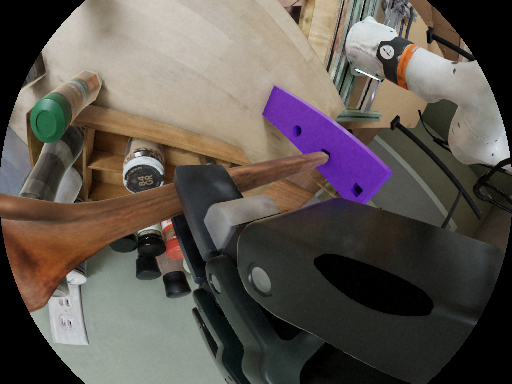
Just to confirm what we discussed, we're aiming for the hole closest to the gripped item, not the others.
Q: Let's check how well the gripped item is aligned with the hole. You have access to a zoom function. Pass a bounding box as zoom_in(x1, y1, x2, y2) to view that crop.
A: zoom_in(280, 100, 380, 200)
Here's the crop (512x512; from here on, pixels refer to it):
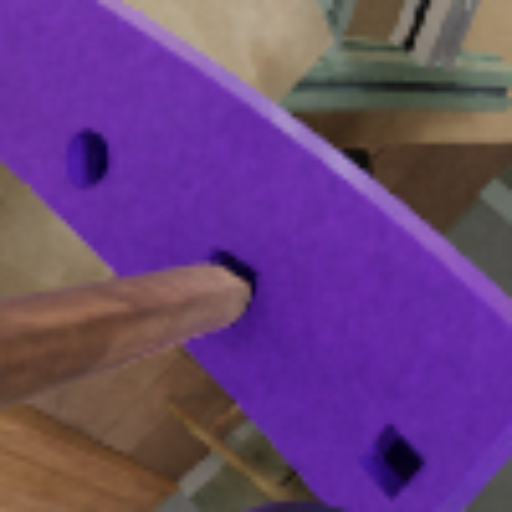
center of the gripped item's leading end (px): (221, 294)
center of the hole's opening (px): (224, 287)
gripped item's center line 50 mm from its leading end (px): (139, 312)
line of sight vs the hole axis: 35 degrees
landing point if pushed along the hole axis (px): (226, 294)
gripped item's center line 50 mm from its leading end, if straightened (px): (75, 282)

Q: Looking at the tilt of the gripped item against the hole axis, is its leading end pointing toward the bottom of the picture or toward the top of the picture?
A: up

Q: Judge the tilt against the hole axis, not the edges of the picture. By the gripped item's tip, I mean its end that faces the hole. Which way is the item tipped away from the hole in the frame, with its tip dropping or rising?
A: rising

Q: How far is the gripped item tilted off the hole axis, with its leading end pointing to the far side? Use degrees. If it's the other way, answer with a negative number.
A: 17
